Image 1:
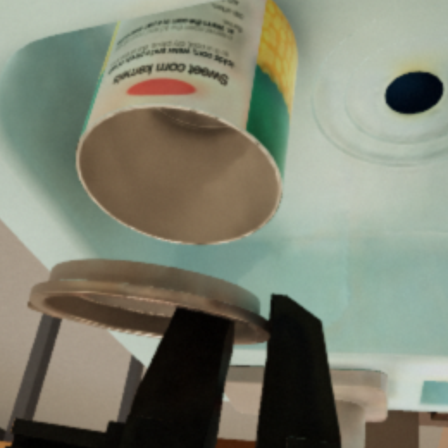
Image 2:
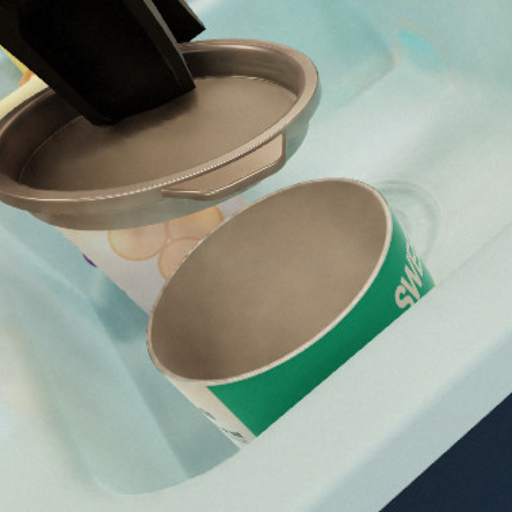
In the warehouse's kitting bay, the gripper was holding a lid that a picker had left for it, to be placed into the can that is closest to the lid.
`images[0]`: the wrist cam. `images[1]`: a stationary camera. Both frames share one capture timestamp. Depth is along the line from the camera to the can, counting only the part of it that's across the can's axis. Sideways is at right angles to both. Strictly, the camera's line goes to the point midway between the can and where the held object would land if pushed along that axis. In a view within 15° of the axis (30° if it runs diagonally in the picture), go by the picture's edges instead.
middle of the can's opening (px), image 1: (177, 186)
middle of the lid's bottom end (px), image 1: (156, 290)
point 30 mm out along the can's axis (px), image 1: (158, 275)
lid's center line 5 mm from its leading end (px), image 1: (153, 308)
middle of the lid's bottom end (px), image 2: (168, 148)
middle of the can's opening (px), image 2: (266, 270)
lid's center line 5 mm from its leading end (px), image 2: (159, 125)
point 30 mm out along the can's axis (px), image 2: (183, 167)
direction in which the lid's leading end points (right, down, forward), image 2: [0.12, 0.78, 0.61]
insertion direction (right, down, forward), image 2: [0.37, 0.67, 0.64]
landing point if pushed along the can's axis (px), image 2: (265, 270)
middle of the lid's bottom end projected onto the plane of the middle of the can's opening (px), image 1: (179, 186)
